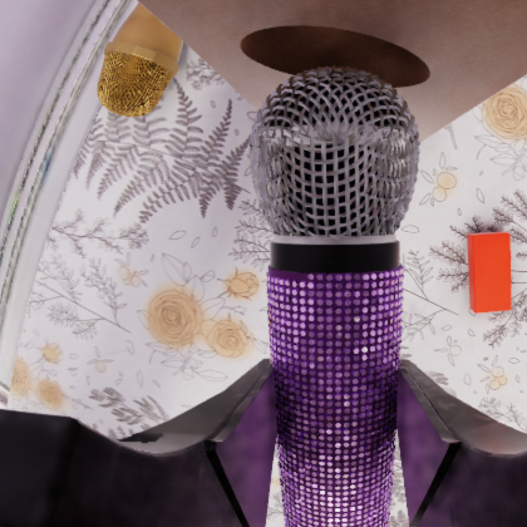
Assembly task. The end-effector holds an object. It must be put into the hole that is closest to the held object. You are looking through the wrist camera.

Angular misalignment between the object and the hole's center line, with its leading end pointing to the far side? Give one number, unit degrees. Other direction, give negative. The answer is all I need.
2
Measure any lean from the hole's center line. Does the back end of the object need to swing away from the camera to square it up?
Yes
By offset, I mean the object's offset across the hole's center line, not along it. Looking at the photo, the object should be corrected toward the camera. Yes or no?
Yes
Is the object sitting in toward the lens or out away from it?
out
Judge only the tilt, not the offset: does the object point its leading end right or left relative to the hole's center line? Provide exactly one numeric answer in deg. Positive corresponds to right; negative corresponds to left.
-9
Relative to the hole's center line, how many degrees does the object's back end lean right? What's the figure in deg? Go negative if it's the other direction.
9
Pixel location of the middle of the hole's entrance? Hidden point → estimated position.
(334, 61)
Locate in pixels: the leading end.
(334, 70)
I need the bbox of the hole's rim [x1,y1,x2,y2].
[240, 25, 429, 87]
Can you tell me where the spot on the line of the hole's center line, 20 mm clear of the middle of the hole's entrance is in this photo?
(323, 125)
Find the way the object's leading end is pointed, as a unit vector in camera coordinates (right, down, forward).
[0.00, -0.97, -0.23]
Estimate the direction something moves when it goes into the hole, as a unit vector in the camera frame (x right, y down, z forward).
[0.16, -0.95, -0.26]
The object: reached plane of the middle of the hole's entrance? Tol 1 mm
yes
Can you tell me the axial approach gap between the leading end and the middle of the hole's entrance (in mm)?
1
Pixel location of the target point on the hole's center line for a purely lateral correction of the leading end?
(334, 63)
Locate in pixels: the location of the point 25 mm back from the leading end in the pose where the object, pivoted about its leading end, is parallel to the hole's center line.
(321, 147)
